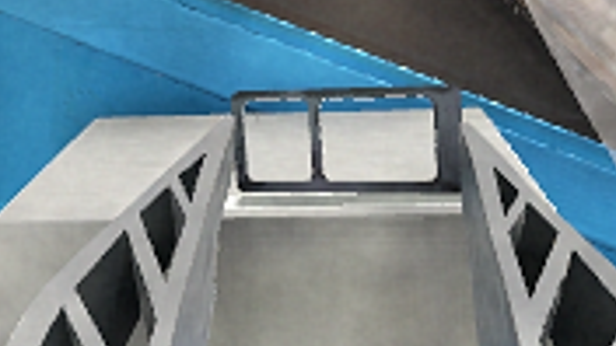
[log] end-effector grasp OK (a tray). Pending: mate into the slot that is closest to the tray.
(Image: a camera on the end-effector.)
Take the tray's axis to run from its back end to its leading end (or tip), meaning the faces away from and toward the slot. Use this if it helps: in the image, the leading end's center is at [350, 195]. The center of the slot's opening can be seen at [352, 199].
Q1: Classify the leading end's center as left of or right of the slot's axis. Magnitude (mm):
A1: 0 mm

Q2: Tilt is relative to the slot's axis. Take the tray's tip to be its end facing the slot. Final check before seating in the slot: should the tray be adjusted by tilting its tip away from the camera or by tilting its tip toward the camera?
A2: It should be adjusted by tilting its tip 14° away from the camera.

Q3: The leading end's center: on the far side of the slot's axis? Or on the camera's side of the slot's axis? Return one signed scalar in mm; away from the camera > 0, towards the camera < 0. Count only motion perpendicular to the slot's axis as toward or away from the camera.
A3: -18

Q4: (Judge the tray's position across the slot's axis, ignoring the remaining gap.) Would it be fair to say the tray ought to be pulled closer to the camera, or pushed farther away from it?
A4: pushed

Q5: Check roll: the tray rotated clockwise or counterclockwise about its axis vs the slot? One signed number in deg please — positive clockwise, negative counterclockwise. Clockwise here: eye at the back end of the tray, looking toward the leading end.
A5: 2

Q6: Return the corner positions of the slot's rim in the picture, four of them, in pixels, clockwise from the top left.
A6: [236, 196], [469, 191], [475, 203], [233, 207]

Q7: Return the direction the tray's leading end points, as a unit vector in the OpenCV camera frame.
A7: [0.02, 0.99, -0.10]

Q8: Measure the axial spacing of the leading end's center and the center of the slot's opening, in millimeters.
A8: 6 mm

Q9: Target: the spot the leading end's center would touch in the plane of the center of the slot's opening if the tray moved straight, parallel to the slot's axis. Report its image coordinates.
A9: [351, 236]

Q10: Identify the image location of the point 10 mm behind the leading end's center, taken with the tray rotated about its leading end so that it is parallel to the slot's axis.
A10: [347, 122]

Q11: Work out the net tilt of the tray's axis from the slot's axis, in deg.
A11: 14°
